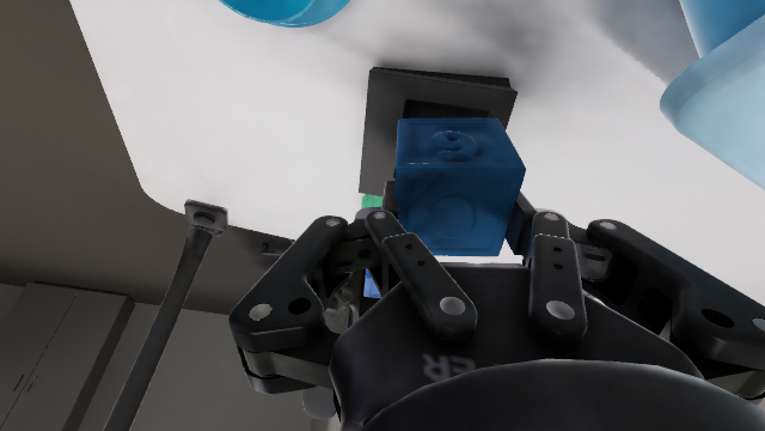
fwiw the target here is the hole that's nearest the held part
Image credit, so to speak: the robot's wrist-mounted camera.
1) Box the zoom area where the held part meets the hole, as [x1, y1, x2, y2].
[320, 70, 550, 300]
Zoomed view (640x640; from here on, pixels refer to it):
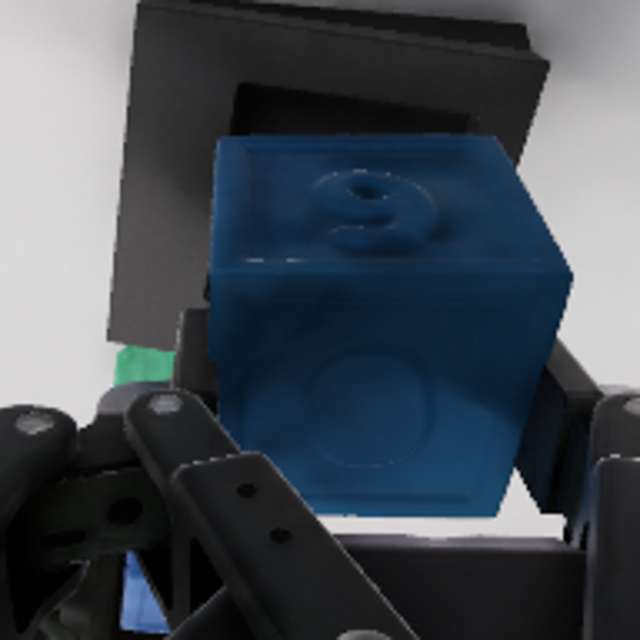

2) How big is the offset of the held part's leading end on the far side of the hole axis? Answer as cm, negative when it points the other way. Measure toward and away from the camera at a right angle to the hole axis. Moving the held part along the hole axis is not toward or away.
-0.02

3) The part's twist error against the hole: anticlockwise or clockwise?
The twist error is anticlockwise.

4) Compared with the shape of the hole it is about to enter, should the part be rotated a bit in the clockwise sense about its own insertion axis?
Yes

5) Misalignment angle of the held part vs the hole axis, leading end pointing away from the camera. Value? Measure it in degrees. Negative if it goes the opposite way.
-10

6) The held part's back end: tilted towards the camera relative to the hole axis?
no

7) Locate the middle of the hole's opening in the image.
[332, 215]

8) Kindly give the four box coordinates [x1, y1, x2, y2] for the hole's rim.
[203, 80, 482, 334]

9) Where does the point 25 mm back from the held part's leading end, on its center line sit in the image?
[353, 316]

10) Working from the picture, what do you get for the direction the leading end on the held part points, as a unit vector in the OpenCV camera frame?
[0.06, -0.64, 0.77]

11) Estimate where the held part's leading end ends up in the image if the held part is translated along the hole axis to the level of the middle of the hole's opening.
[335, 214]

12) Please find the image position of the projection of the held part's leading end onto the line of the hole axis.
[339, 253]
